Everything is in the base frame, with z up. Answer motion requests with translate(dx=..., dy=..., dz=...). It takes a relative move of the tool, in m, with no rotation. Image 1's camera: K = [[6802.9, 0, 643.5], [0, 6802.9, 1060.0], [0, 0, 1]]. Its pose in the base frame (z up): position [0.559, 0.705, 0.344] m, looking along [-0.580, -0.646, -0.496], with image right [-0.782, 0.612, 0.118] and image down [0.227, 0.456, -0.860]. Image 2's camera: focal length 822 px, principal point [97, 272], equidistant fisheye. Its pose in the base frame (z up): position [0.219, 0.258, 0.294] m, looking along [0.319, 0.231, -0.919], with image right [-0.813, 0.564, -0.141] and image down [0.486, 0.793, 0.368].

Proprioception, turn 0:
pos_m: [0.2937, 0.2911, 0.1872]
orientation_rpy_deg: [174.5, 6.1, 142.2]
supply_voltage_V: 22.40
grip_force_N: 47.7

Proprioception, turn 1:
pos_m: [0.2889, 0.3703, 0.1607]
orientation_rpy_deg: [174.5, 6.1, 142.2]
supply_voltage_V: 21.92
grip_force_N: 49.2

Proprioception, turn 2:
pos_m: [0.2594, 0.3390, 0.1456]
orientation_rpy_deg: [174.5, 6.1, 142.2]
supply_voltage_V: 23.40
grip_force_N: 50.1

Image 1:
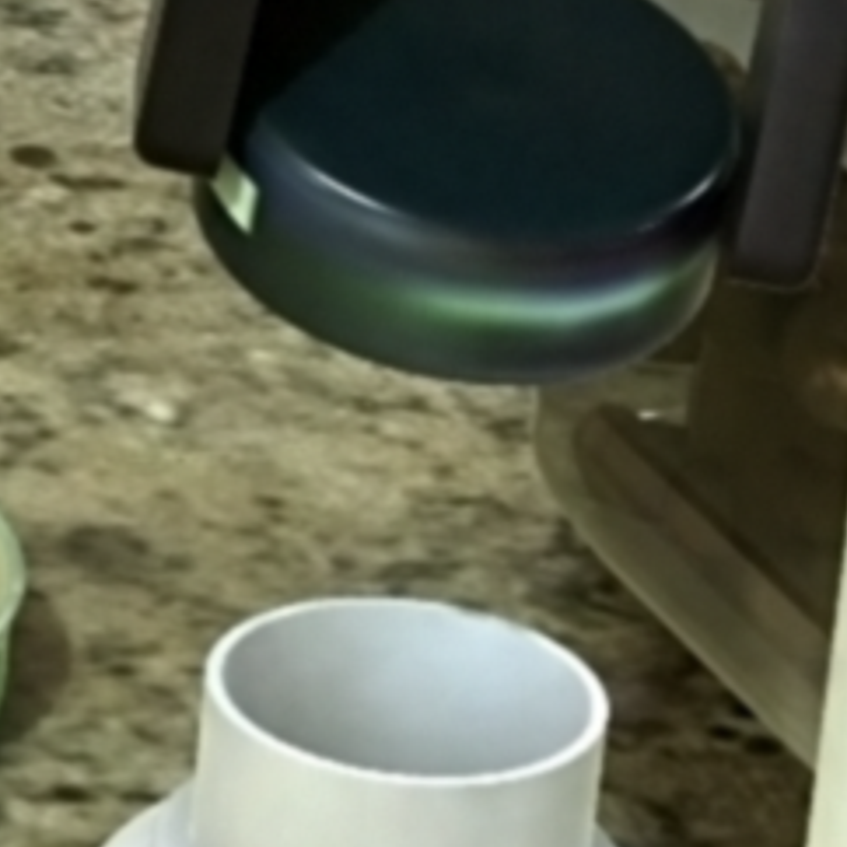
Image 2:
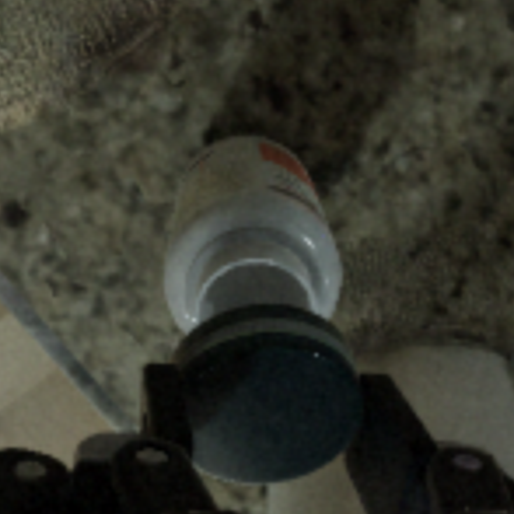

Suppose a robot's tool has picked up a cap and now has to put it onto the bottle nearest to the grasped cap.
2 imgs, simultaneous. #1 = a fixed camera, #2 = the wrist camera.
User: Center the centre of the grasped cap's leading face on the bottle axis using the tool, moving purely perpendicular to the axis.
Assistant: translate(dx=0.0015, dy=0.0028, dz=0.0000)
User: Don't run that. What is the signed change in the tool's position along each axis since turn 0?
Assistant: [-0.0343, 0.0479, -0.0416]
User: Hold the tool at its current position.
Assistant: translate(dx=0.0000, dy=0.0000, dz=0.0000)
